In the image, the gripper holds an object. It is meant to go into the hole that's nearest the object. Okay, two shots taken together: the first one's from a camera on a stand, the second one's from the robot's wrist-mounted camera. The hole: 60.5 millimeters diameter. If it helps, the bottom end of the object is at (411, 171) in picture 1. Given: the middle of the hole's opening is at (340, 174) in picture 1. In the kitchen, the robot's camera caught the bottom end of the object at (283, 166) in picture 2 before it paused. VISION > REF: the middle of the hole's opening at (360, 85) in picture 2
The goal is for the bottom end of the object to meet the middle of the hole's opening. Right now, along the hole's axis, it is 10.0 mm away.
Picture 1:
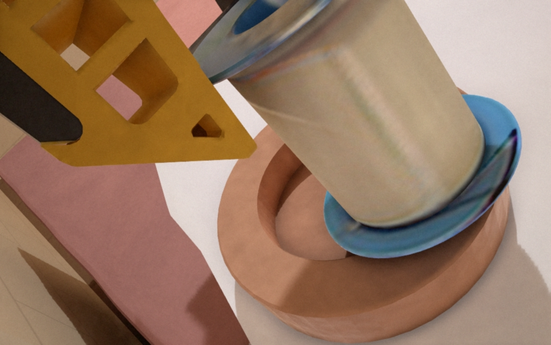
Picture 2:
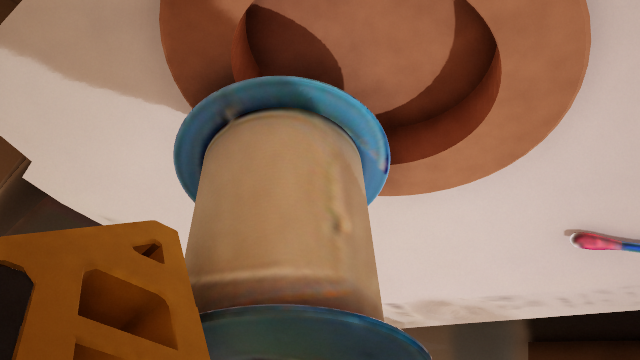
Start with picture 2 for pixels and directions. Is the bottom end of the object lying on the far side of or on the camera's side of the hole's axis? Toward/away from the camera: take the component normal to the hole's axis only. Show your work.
Picture 2: leading end at (283, 166), hole at (360, 85)
Picture 1: leading end at (411, 171), hole at (340, 174)
Let g be the gap along the axis, d the offset away from picture 2's camera, and s the offset to the right in picture 2
s ≈ -14.4 mm
In picture 2 it looks 22.9 mm out along the axis: 0.7 g + 0.71 d + 0.06 s = 22.9
In picture 1 it looks -9.1 mm out along the axis: 0.69 g - 0.27 d + 0.67 s = -9.1
Solving: g = 10.0 mm, d = 23.6 mm
Final answer: far side
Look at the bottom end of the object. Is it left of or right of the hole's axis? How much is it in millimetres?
14.4 mm left
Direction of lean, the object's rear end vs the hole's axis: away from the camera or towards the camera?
towards
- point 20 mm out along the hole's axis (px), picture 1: (314, 133)
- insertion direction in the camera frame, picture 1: [0.46, 0.59, 0.66]
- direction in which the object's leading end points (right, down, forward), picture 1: [0.62, 0.64, 0.45]
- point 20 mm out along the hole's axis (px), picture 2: (350, 154)
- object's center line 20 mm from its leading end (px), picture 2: (282, 226)
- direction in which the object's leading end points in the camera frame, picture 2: [-0.04, -0.70, 0.71]
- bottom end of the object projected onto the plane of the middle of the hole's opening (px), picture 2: (290, 136)
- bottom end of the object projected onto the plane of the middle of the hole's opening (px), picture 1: (421, 192)
